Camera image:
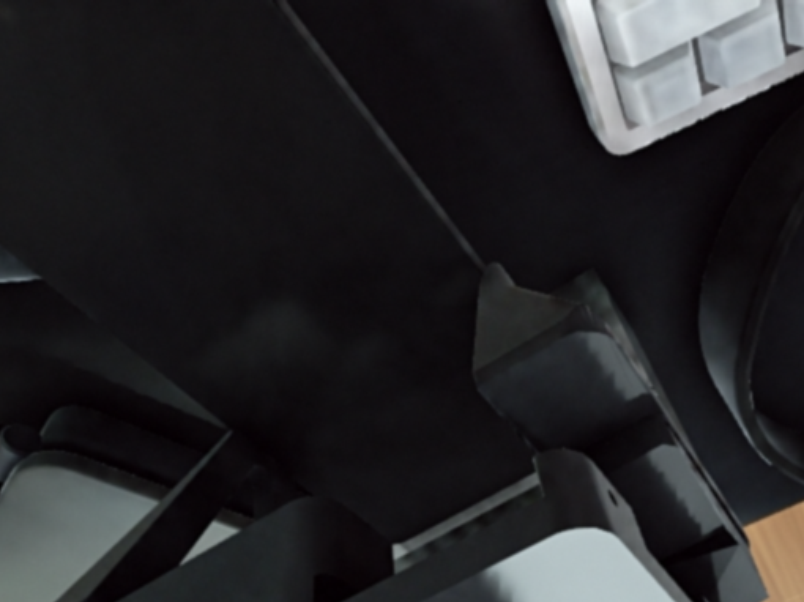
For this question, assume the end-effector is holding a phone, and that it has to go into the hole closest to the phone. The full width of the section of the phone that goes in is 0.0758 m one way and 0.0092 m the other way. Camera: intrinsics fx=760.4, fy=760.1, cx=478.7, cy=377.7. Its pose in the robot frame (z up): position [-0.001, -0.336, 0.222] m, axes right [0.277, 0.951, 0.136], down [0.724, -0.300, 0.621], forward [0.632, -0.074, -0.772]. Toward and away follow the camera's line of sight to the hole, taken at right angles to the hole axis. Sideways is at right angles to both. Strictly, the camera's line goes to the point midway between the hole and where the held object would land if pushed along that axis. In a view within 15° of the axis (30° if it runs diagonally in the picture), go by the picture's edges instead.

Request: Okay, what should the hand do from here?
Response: It's lined up and straight, so guide it straight in.
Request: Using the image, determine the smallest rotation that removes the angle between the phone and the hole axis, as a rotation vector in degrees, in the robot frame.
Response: [0, 0, 0]
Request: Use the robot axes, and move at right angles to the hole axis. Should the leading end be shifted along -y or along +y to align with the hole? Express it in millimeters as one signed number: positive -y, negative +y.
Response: +0.4
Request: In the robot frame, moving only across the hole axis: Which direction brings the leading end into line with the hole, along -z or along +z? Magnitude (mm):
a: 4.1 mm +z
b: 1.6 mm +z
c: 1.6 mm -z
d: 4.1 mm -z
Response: c
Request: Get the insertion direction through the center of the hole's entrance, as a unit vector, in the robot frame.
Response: [0.96, 0.27, 0.00]
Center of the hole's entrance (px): [492, 488]
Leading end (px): [488, 486]
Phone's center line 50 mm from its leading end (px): [386, 382]
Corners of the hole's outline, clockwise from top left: [381, 529], [605, 408], [619, 441], [383, 565]
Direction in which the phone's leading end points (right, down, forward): [0.53, 0.62, 0.58]
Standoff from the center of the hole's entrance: 2.9 mm
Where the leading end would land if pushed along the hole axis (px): [494, 491]
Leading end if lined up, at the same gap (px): [487, 483]
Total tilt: 0.4°
